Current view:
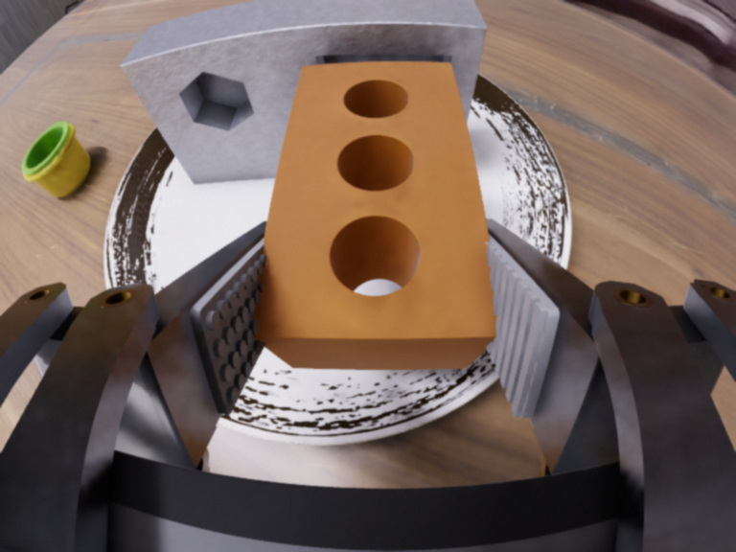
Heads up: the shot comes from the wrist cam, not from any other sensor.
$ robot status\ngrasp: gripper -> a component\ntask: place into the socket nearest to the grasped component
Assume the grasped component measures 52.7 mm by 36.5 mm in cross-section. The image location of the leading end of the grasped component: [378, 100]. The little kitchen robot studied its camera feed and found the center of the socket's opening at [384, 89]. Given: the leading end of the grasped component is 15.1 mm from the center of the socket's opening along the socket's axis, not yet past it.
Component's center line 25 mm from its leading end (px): [378, 144]
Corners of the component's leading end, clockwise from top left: [302, 65], [451, 61], [441, 133], [317, 136]
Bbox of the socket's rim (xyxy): [315, 55, 452, 122]
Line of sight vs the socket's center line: 37°
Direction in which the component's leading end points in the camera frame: [0.02, -0.91, 0.42]
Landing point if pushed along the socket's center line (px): [378, 78]

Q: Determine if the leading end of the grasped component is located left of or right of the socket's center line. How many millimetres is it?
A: 3 mm left

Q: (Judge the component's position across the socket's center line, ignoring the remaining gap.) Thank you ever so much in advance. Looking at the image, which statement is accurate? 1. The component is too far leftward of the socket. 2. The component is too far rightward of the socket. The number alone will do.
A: 1

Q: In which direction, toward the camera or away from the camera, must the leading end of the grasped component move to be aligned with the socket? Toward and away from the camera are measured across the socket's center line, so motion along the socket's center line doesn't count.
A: Away

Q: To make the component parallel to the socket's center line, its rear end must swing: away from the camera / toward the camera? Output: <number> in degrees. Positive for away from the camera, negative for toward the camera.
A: +1

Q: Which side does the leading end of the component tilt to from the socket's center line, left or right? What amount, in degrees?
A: 0°

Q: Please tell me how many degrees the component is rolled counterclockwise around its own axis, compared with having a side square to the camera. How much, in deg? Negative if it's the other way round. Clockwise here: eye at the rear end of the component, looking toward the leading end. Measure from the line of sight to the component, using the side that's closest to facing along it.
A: +2
